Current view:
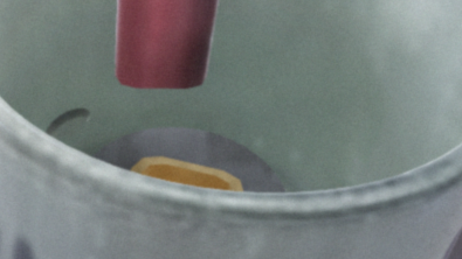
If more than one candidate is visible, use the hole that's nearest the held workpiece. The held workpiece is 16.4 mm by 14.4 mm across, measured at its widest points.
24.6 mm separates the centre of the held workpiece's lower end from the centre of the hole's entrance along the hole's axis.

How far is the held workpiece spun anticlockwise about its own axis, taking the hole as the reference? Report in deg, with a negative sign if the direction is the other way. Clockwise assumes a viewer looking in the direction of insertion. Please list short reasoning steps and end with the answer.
Across its bottom, its midline runs from (115, 63) to (205, 64)
Matched to the hole, that would run from (117, 56) to (204, 71)
So it's rolled about 16° anticlockwise
Answer: 16
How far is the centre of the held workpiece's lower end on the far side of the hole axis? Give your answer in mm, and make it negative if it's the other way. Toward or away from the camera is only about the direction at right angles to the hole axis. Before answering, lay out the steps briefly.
Bottom at (160, 64), hole at (181, 198)
Gap along the axis ≈ 24.6 mm
Pushed straight in, it lands at (147, 159)
Its miss has a component of 33.9 px further from the camera
Scale that way ≈ 3.47 px/mm
Offset = 33.9 / 3.47 = 9.8 mm
Answer: 9.8
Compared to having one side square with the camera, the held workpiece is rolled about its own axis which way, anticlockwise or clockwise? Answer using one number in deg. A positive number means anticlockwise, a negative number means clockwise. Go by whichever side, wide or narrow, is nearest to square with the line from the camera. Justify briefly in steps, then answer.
Across its bottom, its midline runs from (115, 63) to (205, 64)
Square to the camera, that would run from (115, 61) to (205, 66)
So it's rolled about 5° anticlockwise
Answer: 5
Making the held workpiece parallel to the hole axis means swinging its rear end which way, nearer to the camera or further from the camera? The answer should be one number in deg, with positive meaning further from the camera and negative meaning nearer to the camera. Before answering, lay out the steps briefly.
If it were straight, the held workpiece would be seen about 54° from end-on
It's seen about 55° from end-on
Its rear end leans 55 - 54 = 1° further from the camera, so its bottom points nearer to the camera
Answer: -1
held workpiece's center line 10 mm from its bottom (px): (164, 15)
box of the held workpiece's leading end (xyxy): [115, 41, 205, 88]
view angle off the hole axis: 43 degrees
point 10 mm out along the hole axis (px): (187, 163)
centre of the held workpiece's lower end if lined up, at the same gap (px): (199, 103)
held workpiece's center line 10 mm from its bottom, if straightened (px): (166, 16)
